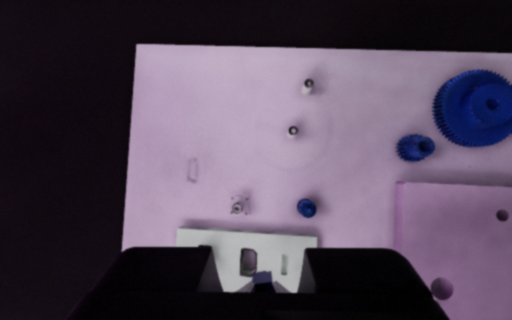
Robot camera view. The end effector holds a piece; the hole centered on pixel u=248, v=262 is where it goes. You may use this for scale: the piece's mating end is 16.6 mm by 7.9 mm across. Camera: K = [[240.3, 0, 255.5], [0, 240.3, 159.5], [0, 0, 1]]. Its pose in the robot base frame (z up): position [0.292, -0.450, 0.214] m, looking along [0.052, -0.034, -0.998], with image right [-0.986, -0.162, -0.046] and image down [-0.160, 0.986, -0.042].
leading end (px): [264, 283]
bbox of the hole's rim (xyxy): [241, 250, 255, 275]
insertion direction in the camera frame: [0.05, 0.04, 1.00]
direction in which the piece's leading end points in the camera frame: [0.04, 0.11, 0.99]
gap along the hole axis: 33.9 mm
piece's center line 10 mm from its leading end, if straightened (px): [264, 291]
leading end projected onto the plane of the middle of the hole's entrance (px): [265, 264]
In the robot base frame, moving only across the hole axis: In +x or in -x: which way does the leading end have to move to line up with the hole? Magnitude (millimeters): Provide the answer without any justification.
+x, 13.6 mm
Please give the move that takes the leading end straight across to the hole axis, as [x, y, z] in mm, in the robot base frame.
[13.6, 1.1, 0.0]
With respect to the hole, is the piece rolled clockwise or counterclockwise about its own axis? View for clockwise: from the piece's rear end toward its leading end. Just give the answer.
counterclockwise
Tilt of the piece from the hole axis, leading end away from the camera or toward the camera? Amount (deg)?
away, 4°
